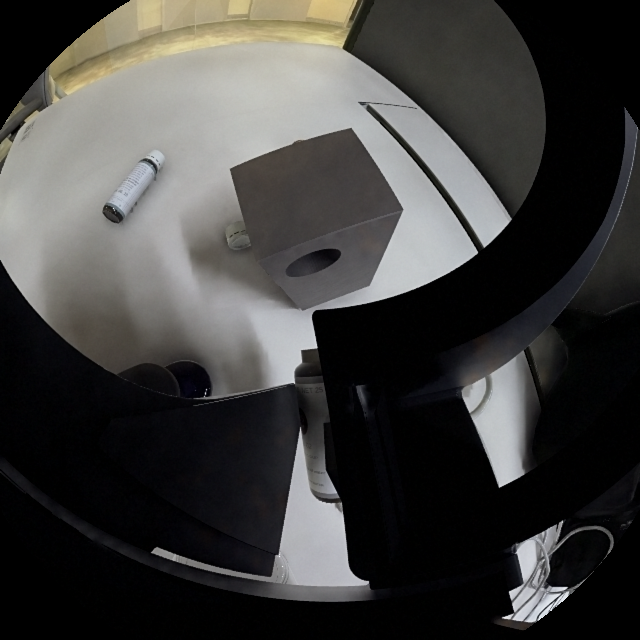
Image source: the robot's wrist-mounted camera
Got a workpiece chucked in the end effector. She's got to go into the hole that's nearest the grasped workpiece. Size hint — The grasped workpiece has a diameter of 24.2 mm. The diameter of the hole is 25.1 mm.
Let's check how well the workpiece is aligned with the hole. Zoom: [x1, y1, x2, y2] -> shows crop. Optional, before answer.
[140, 180, 490, 530]
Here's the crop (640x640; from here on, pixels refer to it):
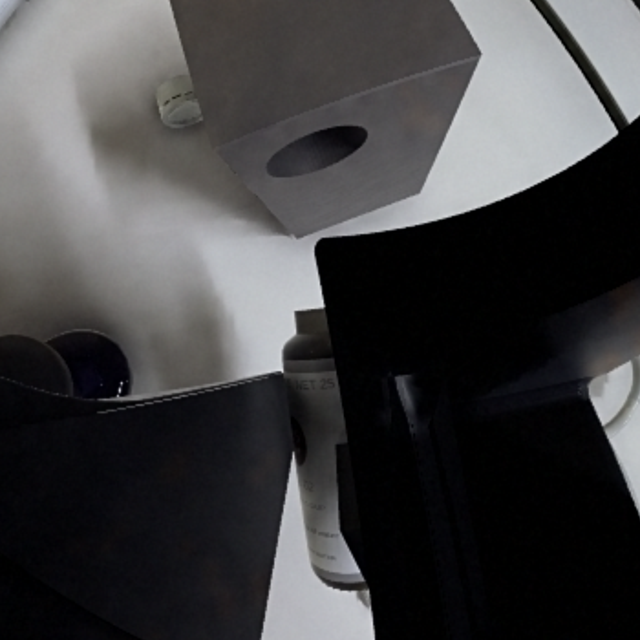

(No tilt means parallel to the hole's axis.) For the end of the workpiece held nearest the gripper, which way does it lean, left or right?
left

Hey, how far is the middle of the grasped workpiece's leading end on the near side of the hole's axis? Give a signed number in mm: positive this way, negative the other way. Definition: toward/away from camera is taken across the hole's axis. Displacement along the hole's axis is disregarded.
-8.2

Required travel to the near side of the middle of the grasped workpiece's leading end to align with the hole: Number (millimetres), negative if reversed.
8.2

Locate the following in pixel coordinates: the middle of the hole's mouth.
[317, 153]

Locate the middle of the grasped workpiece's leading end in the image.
[327, 307]

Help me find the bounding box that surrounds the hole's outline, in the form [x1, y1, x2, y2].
[265, 125, 367, 177]

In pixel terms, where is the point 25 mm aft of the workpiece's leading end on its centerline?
[339, 410]

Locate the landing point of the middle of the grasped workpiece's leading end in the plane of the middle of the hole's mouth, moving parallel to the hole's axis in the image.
[280, 178]

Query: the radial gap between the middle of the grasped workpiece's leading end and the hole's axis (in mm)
13.2
